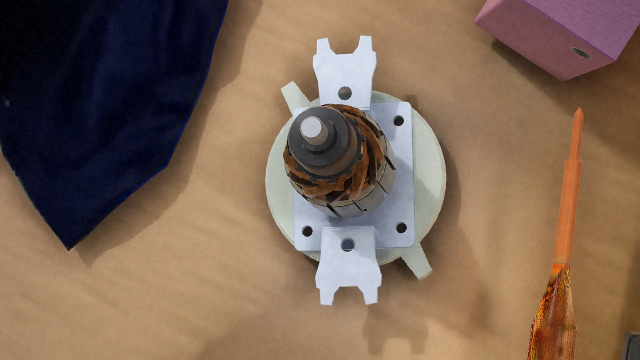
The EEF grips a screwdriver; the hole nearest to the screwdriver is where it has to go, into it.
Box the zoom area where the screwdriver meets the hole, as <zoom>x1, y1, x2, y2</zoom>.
<zoom>410, 0, 640, 230</zoom>
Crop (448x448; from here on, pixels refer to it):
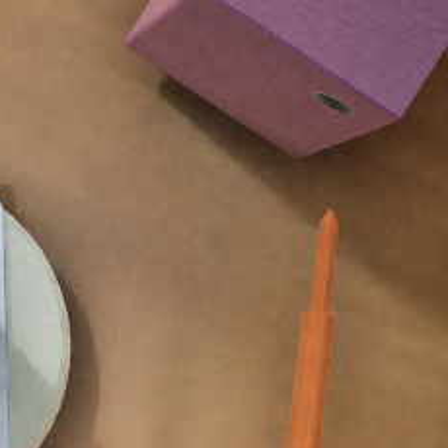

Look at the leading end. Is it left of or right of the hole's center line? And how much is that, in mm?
right, 7.7 mm

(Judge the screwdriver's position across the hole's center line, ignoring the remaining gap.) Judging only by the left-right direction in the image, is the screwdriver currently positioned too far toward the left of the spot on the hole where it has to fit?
No

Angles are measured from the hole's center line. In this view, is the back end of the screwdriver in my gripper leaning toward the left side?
No

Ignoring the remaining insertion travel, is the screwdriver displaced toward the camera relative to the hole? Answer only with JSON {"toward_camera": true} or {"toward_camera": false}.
{"toward_camera": false}

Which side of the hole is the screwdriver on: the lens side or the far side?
the far side
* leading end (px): (331, 209)
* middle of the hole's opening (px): (333, 103)
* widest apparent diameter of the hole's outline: 40 px
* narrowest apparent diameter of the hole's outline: 10 px
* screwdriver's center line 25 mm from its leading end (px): (310, 384)
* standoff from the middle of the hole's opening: 12.6 mm
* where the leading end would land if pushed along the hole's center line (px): (378, 135)
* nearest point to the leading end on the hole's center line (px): (286, 178)
